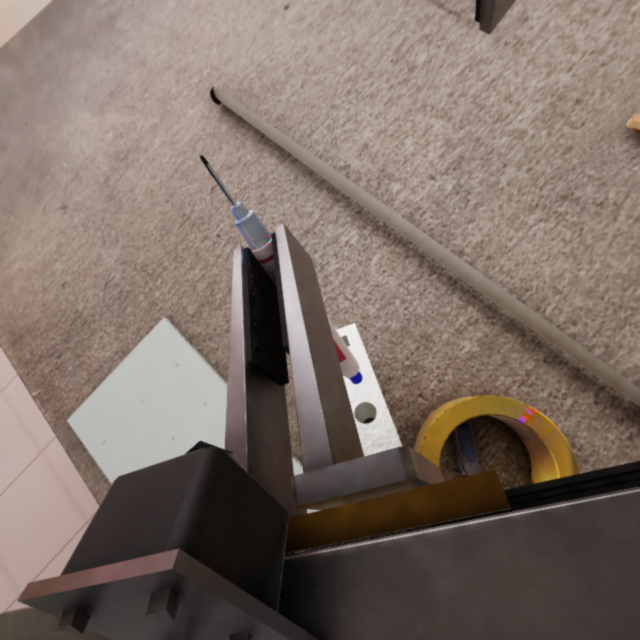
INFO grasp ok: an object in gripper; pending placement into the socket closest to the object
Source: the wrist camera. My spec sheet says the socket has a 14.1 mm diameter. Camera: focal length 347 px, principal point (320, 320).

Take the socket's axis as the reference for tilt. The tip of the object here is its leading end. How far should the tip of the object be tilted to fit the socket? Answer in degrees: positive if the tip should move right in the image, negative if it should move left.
-10°
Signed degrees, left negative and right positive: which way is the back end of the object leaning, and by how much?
-10°
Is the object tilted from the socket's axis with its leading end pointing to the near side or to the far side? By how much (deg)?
16° to the near side
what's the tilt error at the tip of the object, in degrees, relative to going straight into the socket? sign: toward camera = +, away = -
+16°
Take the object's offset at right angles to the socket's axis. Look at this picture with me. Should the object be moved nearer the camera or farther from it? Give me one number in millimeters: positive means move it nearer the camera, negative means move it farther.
+1.7 mm
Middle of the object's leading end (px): (357, 379)
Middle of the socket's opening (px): (365, 412)
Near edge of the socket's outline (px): (369, 423)
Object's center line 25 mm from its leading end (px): (336, 350)
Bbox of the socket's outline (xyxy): [354, 401, 376, 423]
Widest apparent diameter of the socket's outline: 23 px
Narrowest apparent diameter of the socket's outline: 22 px
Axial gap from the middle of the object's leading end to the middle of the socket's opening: 40.1 mm
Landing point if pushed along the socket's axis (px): (368, 408)
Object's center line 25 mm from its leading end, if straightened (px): (348, 356)
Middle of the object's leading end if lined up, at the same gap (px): (354, 384)
